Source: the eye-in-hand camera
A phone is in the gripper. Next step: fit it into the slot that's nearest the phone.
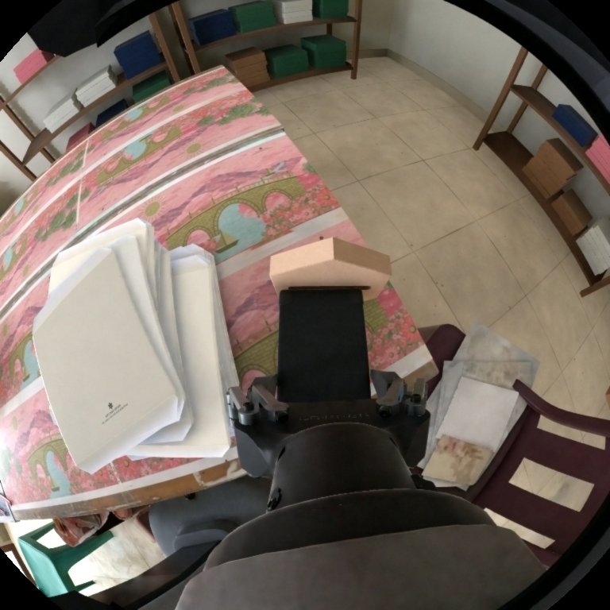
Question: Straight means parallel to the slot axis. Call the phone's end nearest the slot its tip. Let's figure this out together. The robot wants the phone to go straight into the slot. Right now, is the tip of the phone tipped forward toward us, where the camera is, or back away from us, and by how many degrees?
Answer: Back away from us, 9 degrees.

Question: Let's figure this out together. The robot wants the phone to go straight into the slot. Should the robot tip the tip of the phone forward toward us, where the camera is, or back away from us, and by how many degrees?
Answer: Forward toward us, 9 degrees.

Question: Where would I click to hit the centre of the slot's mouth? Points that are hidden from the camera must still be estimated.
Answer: (329, 288)

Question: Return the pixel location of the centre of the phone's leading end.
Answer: (320, 289)

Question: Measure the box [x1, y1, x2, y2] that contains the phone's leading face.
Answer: [280, 286, 361, 292]

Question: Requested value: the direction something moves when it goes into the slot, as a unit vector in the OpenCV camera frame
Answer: [0.00, -0.96, 0.29]

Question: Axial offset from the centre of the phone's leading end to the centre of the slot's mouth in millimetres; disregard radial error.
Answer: 1.7 mm

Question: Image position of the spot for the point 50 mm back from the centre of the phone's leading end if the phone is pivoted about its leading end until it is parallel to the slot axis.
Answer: (321, 340)

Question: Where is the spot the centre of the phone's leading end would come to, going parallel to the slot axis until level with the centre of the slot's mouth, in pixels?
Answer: (320, 288)

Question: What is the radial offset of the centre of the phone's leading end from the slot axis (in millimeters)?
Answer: 9.0 mm
